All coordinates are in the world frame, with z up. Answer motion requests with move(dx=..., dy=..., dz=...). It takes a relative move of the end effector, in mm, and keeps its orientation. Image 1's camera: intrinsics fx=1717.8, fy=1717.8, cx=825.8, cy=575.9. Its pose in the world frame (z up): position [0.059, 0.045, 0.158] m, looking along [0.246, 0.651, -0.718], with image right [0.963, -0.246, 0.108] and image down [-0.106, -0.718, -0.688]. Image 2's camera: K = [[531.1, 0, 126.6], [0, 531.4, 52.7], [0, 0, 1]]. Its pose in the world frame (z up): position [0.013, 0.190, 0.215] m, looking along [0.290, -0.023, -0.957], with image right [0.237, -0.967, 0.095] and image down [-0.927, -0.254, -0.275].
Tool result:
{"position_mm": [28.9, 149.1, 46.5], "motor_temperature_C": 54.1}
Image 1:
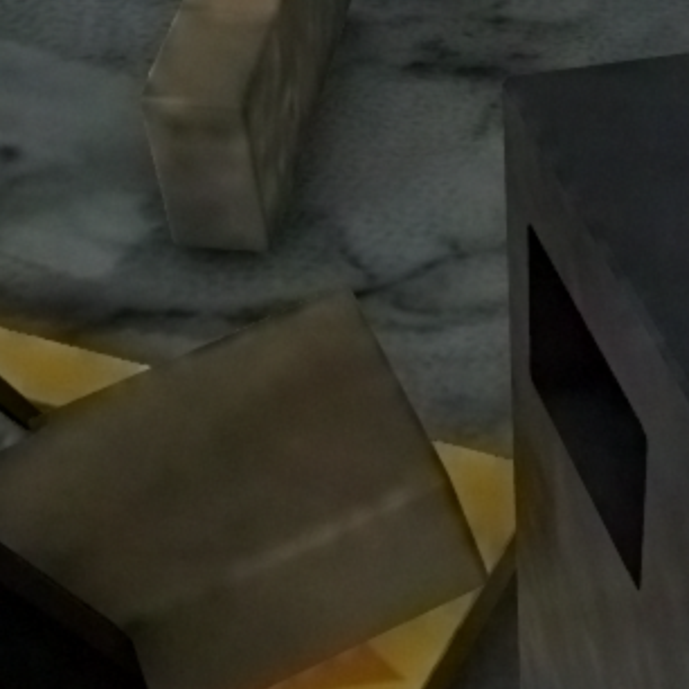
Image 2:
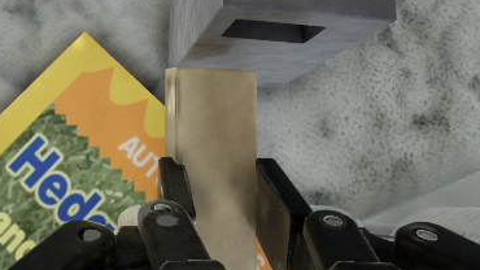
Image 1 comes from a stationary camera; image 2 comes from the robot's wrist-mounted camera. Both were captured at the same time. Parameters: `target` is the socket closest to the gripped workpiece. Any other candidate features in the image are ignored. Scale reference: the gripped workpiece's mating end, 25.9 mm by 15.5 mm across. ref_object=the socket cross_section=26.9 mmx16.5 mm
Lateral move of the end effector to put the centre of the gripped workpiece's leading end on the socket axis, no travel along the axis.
move(dx=2.8, dy=-15.2, dz=13.5)
